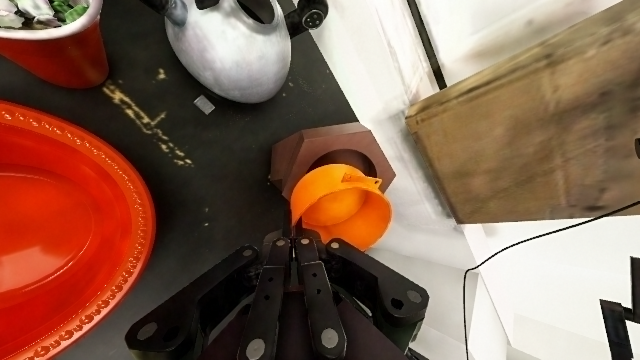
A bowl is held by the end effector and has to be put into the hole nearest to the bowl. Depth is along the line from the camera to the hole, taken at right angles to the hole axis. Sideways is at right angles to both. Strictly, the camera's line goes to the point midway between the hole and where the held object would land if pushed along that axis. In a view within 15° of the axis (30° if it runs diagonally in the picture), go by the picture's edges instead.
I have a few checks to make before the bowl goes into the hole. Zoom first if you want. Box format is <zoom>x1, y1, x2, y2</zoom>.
<zoom>240, 120, 410, 290</zoom>
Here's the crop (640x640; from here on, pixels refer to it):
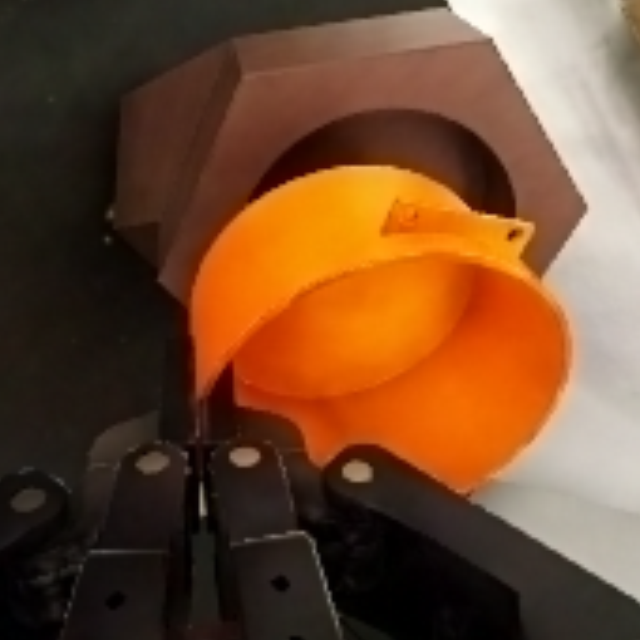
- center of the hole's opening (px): [379, 244]
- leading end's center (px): [339, 290]
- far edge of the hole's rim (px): [419, 344]
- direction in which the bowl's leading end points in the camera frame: [-0.21, -0.55, 0.81]
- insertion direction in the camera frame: [-0.15, -0.48, 0.86]
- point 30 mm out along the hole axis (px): [407, 301]
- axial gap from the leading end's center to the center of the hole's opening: 0.0266 m
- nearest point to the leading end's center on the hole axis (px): [403, 294]
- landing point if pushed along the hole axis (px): [321, 240]
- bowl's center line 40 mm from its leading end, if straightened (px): [376, 394]

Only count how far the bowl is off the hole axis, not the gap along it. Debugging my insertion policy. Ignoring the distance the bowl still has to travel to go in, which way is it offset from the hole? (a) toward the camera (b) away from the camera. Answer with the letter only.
a

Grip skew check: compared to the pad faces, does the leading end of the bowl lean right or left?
left

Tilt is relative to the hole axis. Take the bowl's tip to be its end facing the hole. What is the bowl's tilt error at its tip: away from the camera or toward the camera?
The tip is off by 5° toward the camera.
